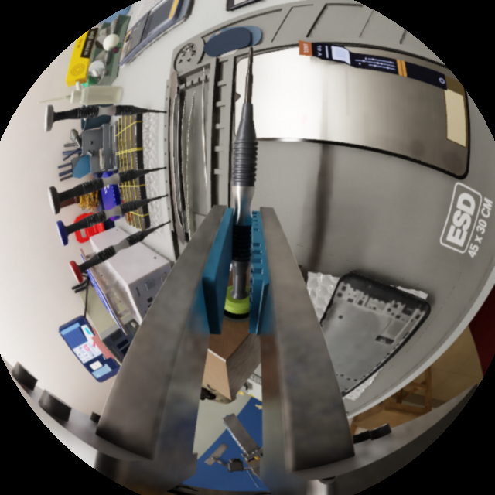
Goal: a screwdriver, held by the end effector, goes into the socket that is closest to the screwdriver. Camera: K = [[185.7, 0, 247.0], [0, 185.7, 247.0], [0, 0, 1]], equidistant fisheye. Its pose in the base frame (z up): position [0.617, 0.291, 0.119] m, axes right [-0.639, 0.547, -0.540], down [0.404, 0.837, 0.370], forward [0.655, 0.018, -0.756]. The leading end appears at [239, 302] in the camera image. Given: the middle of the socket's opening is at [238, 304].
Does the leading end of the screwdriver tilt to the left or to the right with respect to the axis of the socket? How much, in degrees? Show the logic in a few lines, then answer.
Leading end at [239, 302]
50 mm back along its center line: [242, 206]
If it were straight, that would be at [240, 208]
The difference has a component of 2.5 px to the right
At about 2.49 px/mm, that's 2.5 / 2.49 = 1.0 mm
Its back end leans asin(1.0 / 50) = 1° that way, so its leading end points to the left
Final answer: Left, 1°

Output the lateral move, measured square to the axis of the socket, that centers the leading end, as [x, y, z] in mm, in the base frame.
[0.1, -0.1, 0.5]

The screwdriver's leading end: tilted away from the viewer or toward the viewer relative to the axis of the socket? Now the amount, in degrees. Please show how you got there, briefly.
If it were straight, the screwdriver would be seen about 46° from end-on
It's seen about 49° from end-on
Its back end leans 49 - 46 = 3° away from the viewer, so its leading end points toward the viewer
Final answer: Toward, 3°

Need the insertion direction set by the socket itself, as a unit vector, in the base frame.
[0.68, 0.74, 0.00]

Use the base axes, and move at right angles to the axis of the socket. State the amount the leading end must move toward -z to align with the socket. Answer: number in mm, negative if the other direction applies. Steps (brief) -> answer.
Move to the right ≈ -0.4 mm, along [-0.60, 0.56, -0.57]
Move away from the viewer ≈ -0.3 mm, along [0.42, -0.39, -0.82]
z: -0.4 × -0.57 + -0.3 × -0.82 = 0.5 mm
Final answer: -0.5

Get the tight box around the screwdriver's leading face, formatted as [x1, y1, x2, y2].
[220, 290, 257, 315]

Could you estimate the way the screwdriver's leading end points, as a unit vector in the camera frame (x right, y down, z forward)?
[-0.05, 0.91, 0.41]

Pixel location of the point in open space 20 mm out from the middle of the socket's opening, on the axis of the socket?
[238, 274]

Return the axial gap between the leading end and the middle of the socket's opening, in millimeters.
1.9 mm

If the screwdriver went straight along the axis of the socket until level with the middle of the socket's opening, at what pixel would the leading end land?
[239, 304]

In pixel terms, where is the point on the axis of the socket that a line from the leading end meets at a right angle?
[238, 302]
